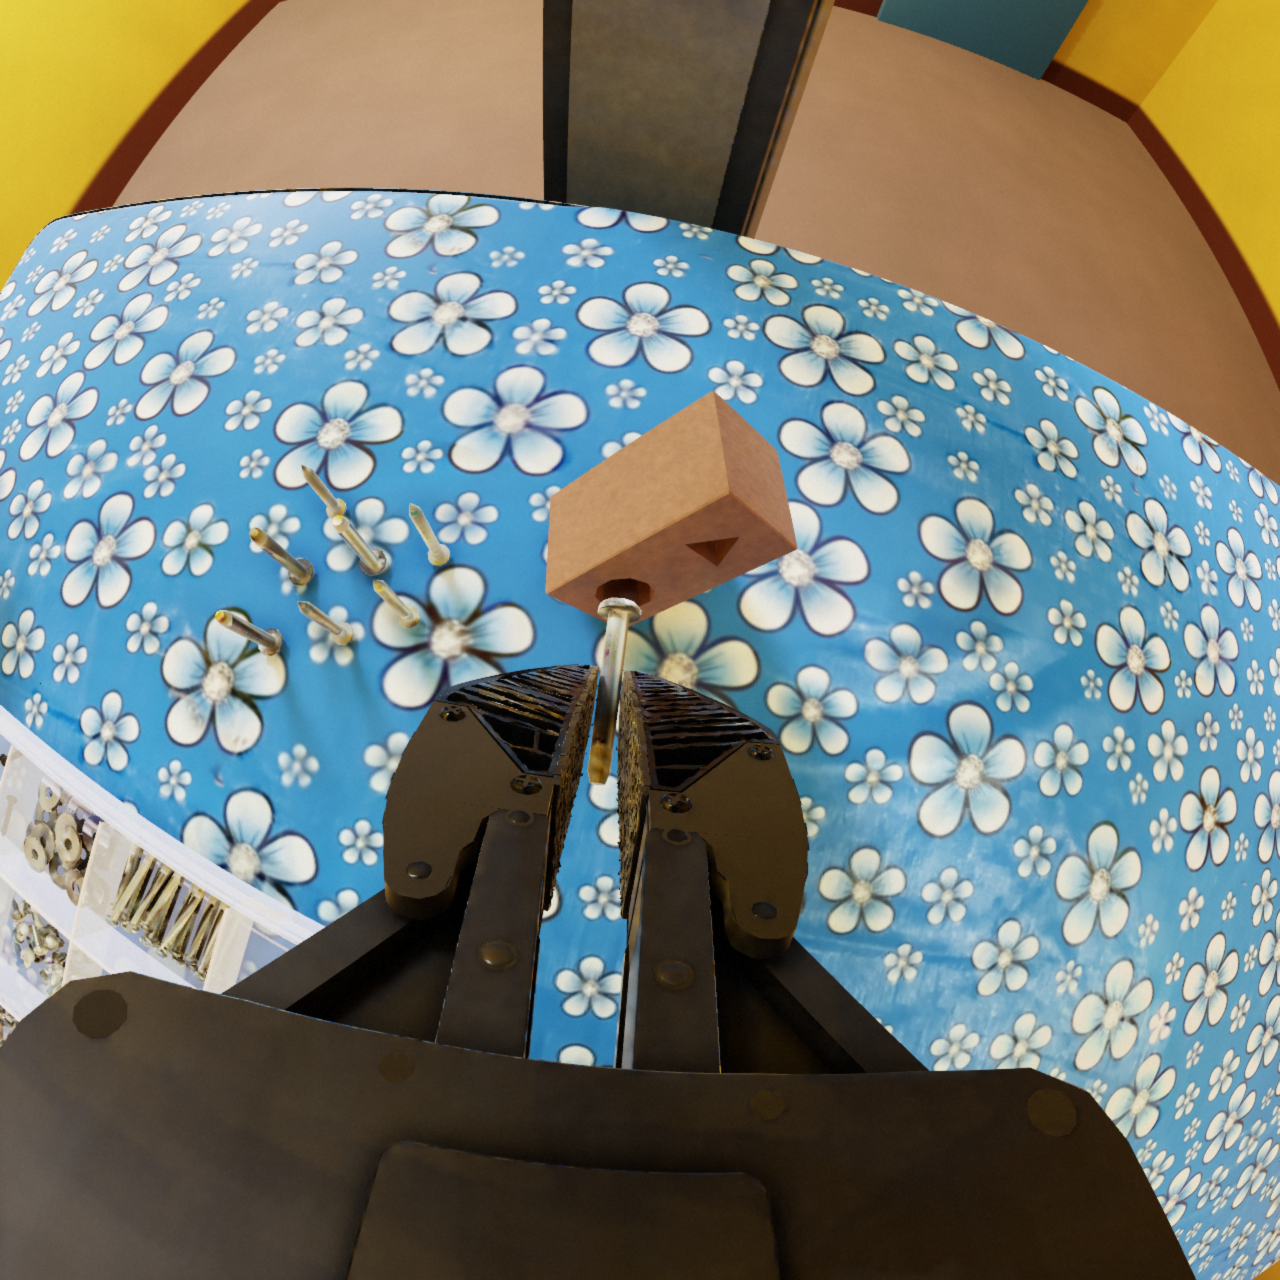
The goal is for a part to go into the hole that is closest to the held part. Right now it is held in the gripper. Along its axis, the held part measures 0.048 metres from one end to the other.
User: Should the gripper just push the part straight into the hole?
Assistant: No. Tilt the part's back end 8 degrees right and 6 degrees closer to the camera, pivoting on its leading end. Shift the part 7 mm farther from the camera. Then slide it straight in.
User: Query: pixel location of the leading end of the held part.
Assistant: [620, 602]
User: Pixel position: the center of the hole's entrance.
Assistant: [624, 594]
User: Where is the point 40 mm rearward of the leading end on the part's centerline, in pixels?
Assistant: [601, 751]
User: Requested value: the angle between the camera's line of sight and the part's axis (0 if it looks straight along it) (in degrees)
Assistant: 65 degrees
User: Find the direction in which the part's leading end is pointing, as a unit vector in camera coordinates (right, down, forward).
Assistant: [0.11, -0.92, 0.37]
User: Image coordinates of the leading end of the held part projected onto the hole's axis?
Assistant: [625, 615]
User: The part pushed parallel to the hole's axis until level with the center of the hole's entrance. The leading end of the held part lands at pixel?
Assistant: [620, 581]
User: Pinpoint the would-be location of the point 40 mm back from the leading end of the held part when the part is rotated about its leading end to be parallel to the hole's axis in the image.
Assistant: [624, 748]
